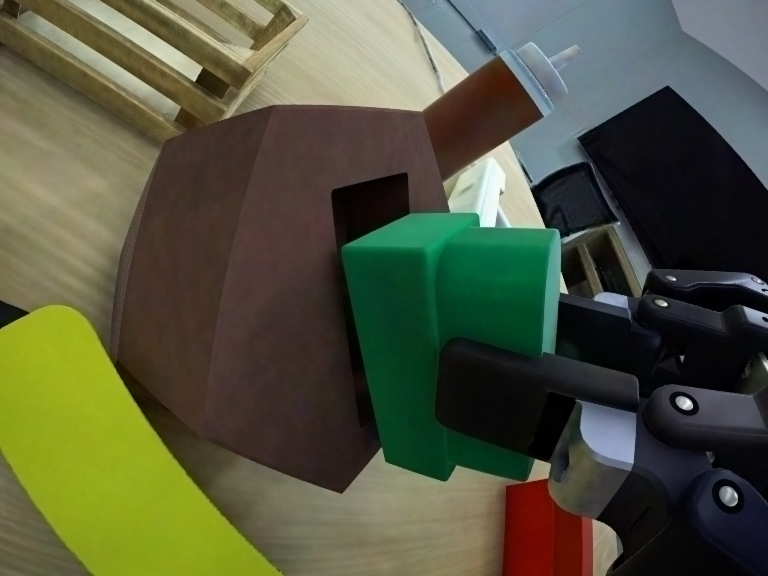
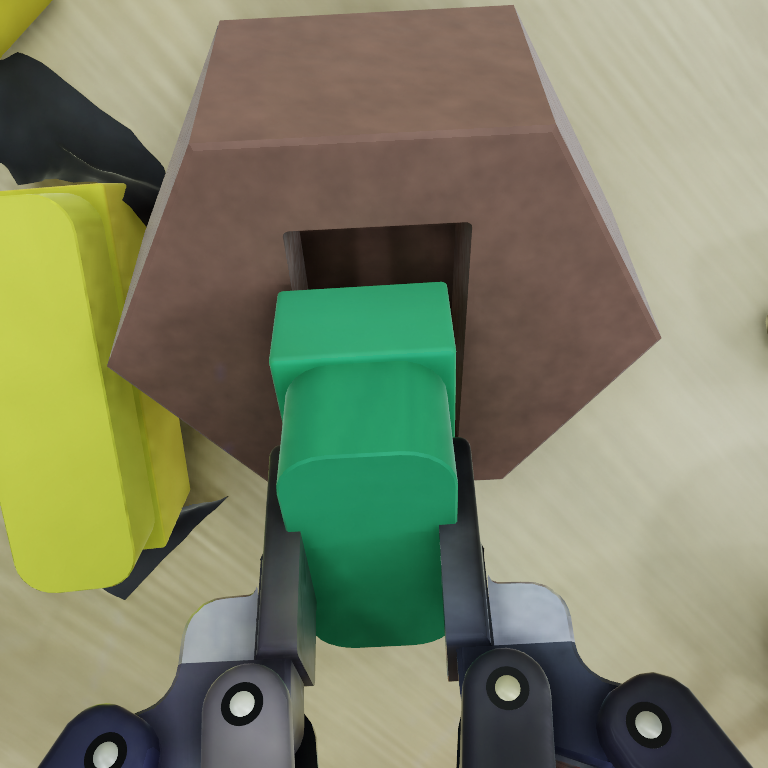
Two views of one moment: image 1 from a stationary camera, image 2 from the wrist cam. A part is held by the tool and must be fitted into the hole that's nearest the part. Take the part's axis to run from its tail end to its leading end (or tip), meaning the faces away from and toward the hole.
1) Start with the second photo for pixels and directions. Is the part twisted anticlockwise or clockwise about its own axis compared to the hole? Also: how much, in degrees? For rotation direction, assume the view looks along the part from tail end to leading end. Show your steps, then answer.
Across its leading end, its midline runs from (299, 410) to (446, 402)
Matched to the hole, that would run from (299, 409) to (446, 403)
So it's rolled about 1° anticlockwise
Answer: Anticlockwise, 1 deg
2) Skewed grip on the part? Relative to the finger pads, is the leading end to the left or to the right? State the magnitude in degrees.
0 deg
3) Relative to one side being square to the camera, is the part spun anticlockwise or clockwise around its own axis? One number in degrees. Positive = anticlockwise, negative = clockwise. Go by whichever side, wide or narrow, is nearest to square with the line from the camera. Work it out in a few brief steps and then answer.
Across its leading end, its midline runs from (299, 410) to (446, 402)
Square to the camera, that would run from (299, 407) to (446, 405)
So it's rolled about 3° anticlockwise
Answer: 3
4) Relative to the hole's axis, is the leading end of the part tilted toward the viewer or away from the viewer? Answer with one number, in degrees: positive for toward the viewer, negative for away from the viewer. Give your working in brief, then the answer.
If it were straight, the part would be seen about 51° from end-on
It's seen about 46° from end-on
Its tail end leans 51 - 46 = 5° toward the viewer, so its leading end points away from the viewer
Answer: -5
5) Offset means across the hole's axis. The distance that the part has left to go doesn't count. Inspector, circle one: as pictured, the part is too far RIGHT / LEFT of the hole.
Left
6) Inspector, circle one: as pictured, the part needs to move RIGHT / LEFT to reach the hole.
Right
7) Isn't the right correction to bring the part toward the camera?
Yes
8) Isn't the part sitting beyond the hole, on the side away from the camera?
Yes
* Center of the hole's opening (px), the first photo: (383, 303)
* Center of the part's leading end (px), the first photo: (399, 344)
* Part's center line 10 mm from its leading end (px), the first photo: (433, 350)
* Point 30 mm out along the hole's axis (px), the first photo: (494, 325)
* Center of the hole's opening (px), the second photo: (383, 354)
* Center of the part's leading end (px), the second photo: (373, 406)
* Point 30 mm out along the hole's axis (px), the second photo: (389, 475)
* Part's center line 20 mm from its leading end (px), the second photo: (374, 481)
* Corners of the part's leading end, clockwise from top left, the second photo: (276, 291), (447, 281), (446, 493), (317, 500)
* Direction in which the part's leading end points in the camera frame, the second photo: [-0.02, -0.70, 0.72]
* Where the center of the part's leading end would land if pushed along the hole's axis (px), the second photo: (372, 385)
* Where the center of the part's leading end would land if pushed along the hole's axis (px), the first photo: (380, 339)
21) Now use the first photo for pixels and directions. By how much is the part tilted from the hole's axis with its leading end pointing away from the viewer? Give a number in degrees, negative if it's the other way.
3
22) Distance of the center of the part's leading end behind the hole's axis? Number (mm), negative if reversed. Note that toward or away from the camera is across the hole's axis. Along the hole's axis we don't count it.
2.9
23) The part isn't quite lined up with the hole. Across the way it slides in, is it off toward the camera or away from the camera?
away
